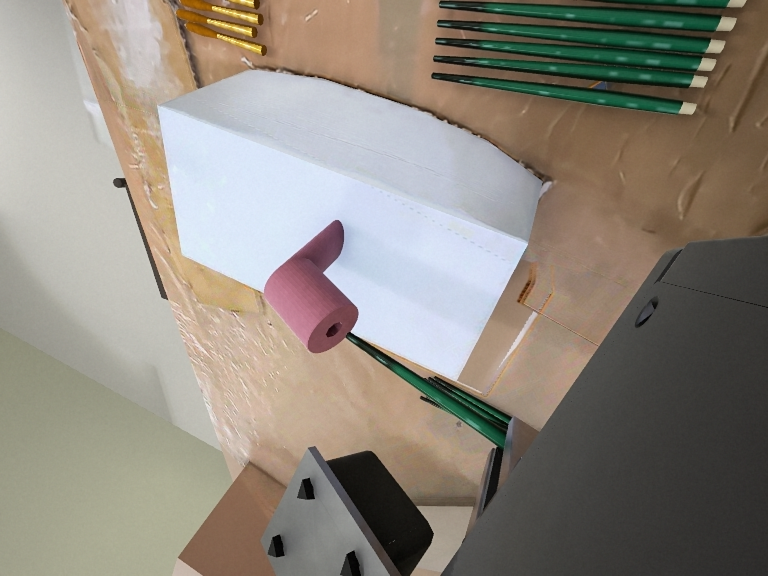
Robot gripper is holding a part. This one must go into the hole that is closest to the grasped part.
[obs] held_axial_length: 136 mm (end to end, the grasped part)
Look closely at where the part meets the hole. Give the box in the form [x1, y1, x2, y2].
[310, 290, 410, 390]
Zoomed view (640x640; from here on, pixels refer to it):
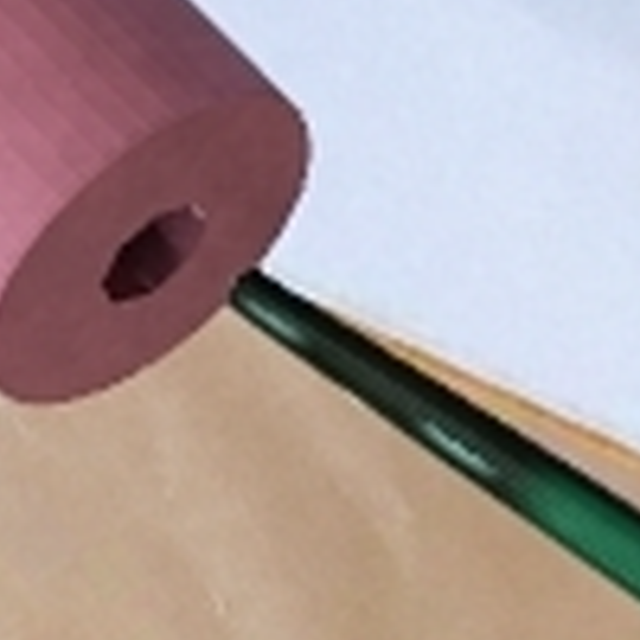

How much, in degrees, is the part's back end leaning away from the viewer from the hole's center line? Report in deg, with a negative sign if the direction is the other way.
6

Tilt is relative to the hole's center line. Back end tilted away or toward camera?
away

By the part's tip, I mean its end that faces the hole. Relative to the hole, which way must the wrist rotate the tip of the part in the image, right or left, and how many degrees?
Right, 12 degrees

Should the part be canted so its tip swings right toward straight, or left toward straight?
Right

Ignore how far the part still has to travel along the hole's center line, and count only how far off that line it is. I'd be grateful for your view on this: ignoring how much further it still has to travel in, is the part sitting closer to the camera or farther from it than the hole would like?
farther

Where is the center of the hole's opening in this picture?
(154, 254)

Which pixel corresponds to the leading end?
(231, 280)

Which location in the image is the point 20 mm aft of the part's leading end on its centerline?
(463, 437)

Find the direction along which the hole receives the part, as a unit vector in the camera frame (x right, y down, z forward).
[-0.66, -0.61, 0.44]

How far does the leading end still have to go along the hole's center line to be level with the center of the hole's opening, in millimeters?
4 mm

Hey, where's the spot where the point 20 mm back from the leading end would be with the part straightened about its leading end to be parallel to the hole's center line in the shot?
(416, 479)

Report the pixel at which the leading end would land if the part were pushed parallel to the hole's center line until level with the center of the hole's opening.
(192, 239)

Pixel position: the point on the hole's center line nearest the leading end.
(193, 296)
